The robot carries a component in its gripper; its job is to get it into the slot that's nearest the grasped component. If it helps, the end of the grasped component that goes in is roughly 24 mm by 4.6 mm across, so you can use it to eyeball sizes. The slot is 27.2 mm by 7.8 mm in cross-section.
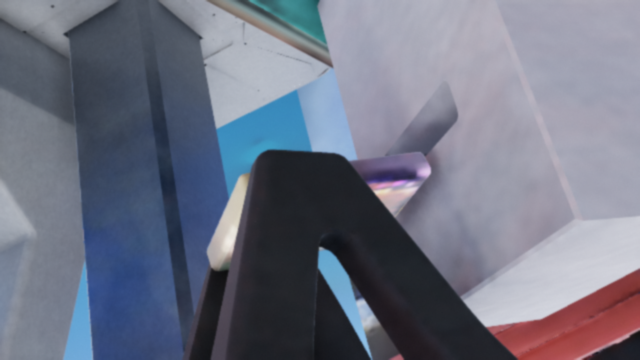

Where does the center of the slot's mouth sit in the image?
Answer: [417, 139]
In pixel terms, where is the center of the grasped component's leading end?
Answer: [399, 198]
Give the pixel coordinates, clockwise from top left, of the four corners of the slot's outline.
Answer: [446, 77], [460, 117], [392, 193], [382, 157]
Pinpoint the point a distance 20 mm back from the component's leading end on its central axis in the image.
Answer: [299, 214]
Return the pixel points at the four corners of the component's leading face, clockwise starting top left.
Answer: [423, 148], [435, 171], [377, 241], [368, 221]
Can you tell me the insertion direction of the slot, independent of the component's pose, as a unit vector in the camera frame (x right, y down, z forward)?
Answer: [0.93, -0.04, 0.37]
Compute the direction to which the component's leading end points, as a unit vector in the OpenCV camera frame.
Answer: [0.87, -0.12, 0.47]
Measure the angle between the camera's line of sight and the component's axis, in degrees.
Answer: 56
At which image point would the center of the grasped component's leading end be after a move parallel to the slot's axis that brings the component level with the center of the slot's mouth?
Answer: [416, 197]
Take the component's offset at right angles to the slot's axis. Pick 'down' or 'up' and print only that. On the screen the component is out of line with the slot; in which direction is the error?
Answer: down
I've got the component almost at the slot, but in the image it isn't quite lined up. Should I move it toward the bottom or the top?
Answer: top
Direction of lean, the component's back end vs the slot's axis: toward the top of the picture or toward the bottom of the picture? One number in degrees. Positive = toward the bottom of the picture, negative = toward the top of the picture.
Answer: 5
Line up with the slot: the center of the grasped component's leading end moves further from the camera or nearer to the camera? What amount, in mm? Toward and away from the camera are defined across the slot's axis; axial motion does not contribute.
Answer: 1.3 mm nearer
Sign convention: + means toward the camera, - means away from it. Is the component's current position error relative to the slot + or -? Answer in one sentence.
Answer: The error is -.
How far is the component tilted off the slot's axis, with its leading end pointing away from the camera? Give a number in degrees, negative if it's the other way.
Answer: 7
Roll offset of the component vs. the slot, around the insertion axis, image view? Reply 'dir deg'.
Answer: ccw 6
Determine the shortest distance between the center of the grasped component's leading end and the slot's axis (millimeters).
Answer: 10.4
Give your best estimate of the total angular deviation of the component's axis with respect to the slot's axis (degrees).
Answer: 8
